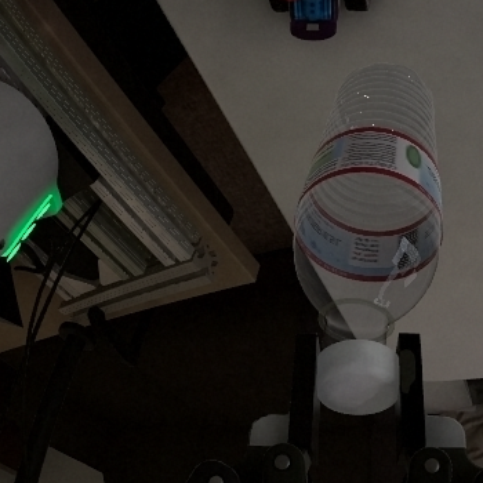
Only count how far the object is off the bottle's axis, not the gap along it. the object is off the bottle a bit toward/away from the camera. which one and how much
toward, 3.0 mm

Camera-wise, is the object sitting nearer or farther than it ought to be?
nearer

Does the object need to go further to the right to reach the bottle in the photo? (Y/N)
N

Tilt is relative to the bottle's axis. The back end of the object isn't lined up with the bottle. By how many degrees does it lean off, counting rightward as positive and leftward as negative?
+5°

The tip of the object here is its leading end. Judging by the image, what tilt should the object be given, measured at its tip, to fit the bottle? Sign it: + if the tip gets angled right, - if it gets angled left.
5°

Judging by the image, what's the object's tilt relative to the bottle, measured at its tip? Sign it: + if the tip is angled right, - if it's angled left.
-5°

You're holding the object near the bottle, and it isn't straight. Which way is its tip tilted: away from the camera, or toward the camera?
away

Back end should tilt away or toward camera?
away

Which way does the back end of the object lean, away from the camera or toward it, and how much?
Toward the camera, 7 degrees.
